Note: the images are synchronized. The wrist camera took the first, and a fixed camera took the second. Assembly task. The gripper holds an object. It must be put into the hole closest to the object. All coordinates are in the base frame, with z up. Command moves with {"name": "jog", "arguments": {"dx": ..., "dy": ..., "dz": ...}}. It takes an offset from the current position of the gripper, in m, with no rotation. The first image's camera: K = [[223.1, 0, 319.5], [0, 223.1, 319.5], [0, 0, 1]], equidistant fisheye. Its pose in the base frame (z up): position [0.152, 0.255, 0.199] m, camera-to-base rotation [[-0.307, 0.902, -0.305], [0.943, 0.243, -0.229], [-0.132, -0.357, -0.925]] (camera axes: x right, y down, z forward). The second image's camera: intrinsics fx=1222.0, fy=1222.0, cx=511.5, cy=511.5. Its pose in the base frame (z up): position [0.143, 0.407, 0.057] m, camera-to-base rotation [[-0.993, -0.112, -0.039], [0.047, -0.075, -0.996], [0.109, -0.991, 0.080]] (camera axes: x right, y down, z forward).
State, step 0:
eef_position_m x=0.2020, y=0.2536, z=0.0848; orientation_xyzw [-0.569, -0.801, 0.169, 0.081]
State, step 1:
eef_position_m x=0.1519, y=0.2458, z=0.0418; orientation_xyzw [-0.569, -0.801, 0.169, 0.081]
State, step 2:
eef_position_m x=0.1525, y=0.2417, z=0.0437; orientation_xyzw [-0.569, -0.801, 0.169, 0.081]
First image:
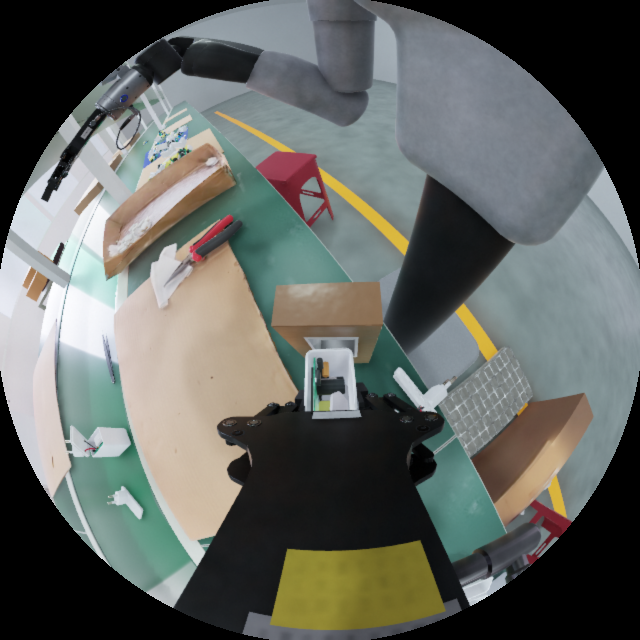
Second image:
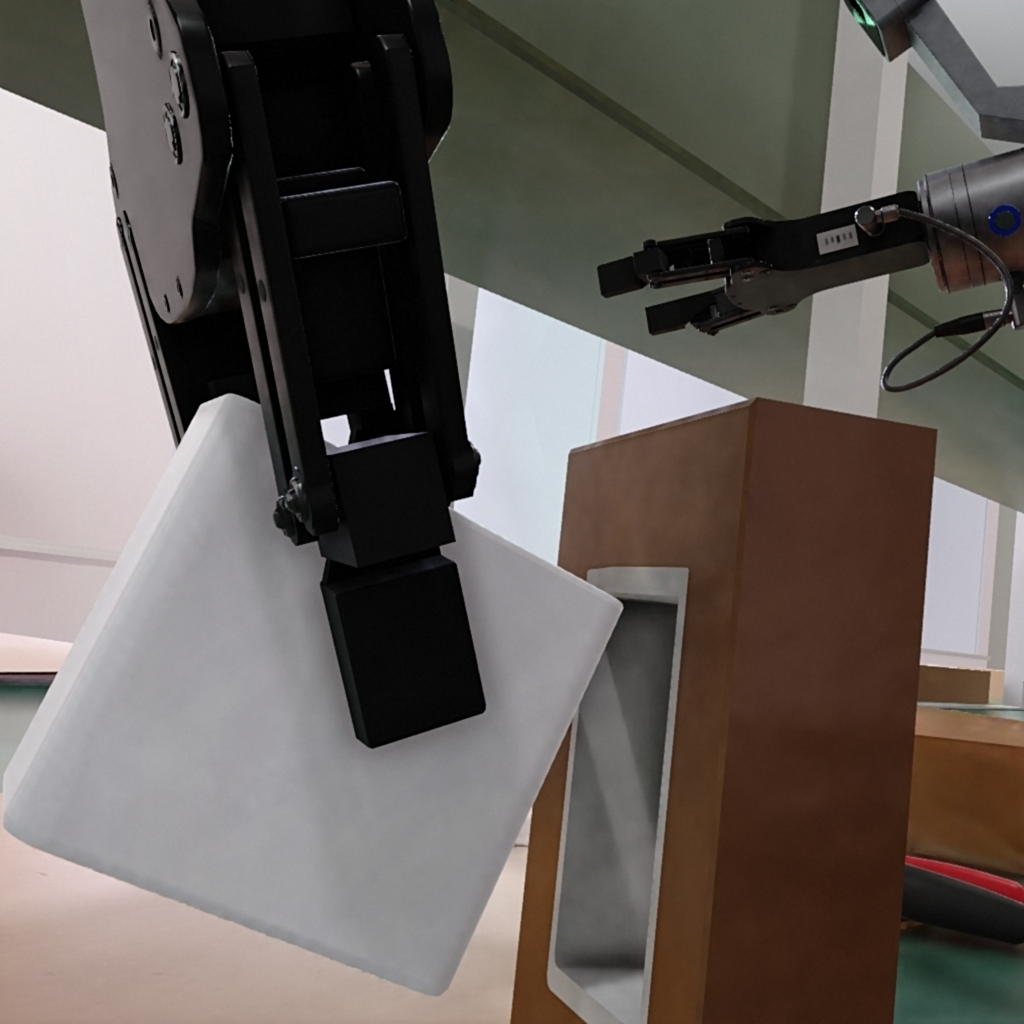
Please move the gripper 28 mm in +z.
{"name": "jog", "arguments": {"dx": 0.0000, "dy": 0.0000, "dz": 0.0280}}
